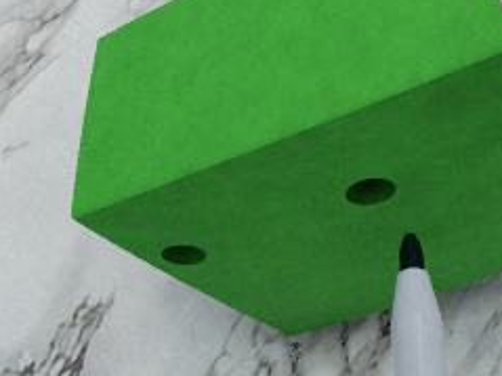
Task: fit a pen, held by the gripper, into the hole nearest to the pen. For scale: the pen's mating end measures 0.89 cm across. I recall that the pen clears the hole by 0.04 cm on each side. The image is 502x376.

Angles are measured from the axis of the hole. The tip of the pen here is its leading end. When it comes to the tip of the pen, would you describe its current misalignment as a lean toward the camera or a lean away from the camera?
Away
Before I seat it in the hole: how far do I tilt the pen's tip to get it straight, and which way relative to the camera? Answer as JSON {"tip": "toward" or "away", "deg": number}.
{"tip": "toward", "deg": 4}
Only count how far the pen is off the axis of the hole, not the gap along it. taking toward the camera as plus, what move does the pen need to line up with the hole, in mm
+1.7 mm
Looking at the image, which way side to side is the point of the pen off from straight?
Right
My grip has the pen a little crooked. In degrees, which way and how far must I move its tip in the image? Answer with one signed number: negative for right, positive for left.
7°
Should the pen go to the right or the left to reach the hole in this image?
The left
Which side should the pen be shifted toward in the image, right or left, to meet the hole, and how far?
Left, 5.7 mm
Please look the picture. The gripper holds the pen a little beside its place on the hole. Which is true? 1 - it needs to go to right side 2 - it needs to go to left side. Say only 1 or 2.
2
